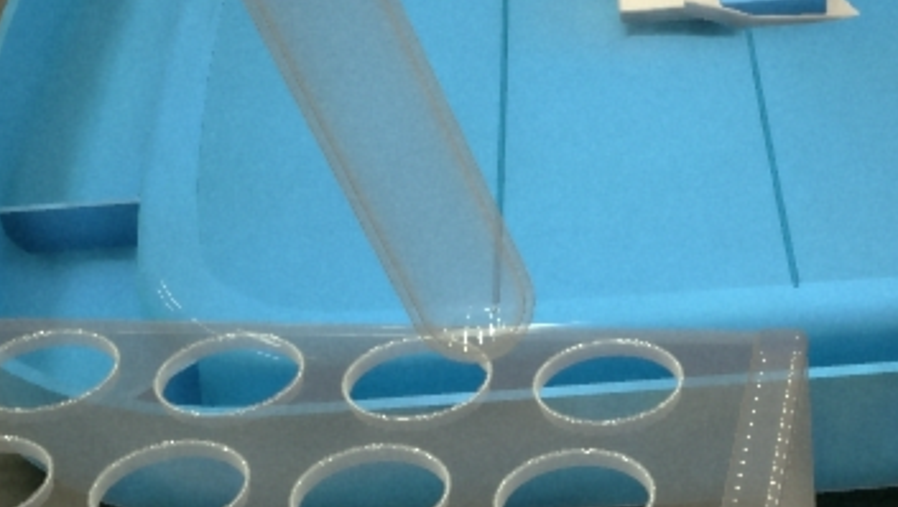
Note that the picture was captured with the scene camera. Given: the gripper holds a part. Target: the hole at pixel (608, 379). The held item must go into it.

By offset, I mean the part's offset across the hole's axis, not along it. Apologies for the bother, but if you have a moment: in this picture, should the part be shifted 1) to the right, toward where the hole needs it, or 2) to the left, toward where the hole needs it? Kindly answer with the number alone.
1

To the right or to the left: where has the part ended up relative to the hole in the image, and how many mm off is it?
To the left, 10.2 mm

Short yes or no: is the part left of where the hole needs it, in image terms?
Yes

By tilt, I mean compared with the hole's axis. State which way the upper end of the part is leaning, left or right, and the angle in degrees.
Left, 16 degrees

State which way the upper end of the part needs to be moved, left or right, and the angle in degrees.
Right, 16 degrees

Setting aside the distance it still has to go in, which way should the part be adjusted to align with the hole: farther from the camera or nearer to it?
Farther

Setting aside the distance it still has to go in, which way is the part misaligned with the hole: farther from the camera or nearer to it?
Nearer

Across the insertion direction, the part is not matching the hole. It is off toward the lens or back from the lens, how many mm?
Toward the lens, 1.5 mm.
